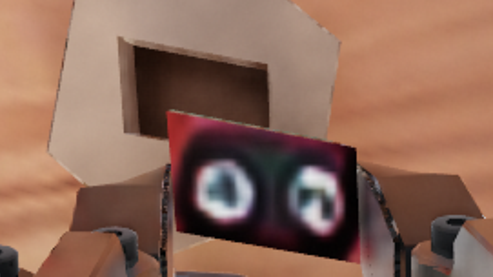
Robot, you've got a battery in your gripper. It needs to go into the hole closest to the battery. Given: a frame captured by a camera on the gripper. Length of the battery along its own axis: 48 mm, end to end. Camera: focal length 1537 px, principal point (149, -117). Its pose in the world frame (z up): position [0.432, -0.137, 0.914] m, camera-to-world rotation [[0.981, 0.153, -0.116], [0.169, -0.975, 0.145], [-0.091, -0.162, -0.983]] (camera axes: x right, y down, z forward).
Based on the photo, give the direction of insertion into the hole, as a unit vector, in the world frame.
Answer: [0.00, 0.00, -1.00]

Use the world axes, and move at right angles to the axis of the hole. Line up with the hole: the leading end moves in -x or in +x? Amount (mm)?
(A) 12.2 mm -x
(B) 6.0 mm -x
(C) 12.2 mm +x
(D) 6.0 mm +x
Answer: A

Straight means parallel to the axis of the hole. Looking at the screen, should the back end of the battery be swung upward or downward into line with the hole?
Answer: upward

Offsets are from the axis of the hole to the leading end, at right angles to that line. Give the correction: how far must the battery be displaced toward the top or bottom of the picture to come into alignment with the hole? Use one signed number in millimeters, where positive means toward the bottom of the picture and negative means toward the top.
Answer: -12.7 mm

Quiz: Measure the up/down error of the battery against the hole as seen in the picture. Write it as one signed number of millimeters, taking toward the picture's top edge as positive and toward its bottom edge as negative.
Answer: -12.7 mm

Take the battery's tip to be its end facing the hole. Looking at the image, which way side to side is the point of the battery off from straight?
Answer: Left

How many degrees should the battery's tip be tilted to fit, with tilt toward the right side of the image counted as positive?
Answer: 4°

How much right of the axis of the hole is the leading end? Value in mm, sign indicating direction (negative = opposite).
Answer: 10.2

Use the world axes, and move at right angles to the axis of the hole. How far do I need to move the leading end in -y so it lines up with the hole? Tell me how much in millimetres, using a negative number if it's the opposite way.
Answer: -10.8

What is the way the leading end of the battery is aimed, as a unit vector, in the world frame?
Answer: [-0.07, 0.02, -1.00]

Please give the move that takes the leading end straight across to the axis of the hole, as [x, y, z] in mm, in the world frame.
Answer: [-12.2, 10.8, 0.0]

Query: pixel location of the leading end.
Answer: (250, 171)

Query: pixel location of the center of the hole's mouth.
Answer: (193, 96)

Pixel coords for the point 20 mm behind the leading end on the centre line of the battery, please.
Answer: (255, 178)

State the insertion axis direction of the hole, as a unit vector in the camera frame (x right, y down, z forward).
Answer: [0.09, 0.16, 0.98]

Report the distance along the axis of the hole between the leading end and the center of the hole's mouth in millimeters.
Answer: Unclear from nearly end-on: about 0 to 18 mm. A look from the side would settle it.

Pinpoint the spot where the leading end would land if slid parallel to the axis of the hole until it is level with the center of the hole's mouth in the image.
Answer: (251, 170)

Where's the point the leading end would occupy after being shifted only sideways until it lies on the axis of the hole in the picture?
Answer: (189, 95)

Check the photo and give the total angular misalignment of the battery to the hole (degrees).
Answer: 4
